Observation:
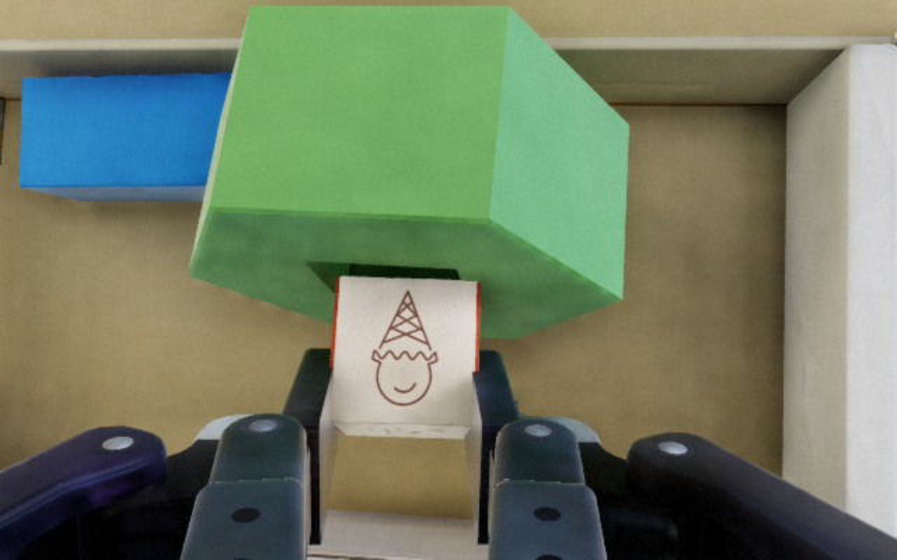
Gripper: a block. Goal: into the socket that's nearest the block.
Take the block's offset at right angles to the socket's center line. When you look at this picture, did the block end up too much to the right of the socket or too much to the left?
right
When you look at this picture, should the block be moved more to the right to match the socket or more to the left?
left
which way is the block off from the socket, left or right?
right
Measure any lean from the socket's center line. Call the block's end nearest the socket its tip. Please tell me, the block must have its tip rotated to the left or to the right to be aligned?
To the right.
